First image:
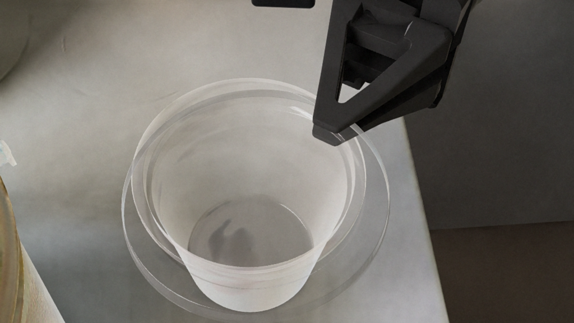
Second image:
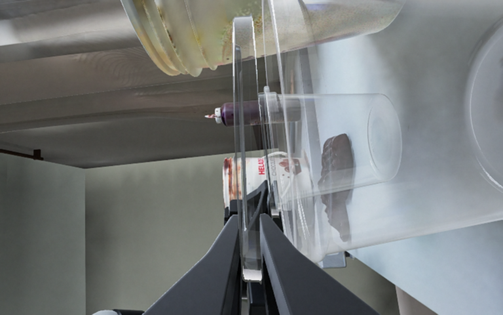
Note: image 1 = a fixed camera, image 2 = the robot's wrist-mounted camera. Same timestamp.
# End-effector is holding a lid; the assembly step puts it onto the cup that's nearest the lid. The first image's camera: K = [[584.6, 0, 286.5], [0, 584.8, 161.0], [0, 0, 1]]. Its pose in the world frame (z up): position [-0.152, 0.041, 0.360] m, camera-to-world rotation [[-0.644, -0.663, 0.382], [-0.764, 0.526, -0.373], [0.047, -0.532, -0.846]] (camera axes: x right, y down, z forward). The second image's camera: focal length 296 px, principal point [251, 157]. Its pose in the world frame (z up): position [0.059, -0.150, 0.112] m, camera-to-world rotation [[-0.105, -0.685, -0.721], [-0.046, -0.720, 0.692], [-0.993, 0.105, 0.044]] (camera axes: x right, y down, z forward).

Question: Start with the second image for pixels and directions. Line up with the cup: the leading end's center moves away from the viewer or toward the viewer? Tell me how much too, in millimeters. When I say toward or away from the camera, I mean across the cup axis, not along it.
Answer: Toward, 21.7 mm
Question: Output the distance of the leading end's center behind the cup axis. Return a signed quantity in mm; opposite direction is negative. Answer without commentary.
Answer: 21.7
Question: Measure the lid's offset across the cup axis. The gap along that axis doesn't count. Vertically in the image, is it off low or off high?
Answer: Low
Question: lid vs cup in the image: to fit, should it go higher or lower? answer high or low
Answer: high
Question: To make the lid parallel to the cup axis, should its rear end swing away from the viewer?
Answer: Yes
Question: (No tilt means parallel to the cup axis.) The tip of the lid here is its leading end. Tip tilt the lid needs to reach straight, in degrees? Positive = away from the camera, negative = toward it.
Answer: -3°
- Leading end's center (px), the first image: [256, 195]
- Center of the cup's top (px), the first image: [250, 166]
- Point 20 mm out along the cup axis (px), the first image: [249, 145]
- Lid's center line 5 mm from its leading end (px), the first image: [255, 189]
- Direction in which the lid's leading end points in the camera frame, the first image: [0.02, 0.59, 0.81]
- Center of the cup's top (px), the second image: [276, 134]
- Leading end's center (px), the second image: [254, 150]
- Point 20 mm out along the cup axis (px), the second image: [230, 139]
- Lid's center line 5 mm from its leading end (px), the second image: [244, 150]
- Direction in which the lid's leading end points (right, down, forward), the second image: [1.00, -0.04, 0.02]
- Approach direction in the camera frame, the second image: [0.99, -0.11, -0.04]
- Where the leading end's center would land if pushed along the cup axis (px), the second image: [275, 147]
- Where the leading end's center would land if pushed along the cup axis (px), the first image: [256, 205]
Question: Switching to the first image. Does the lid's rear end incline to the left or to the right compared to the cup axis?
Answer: Left
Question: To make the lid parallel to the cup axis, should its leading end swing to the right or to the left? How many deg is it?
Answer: Left, 4°
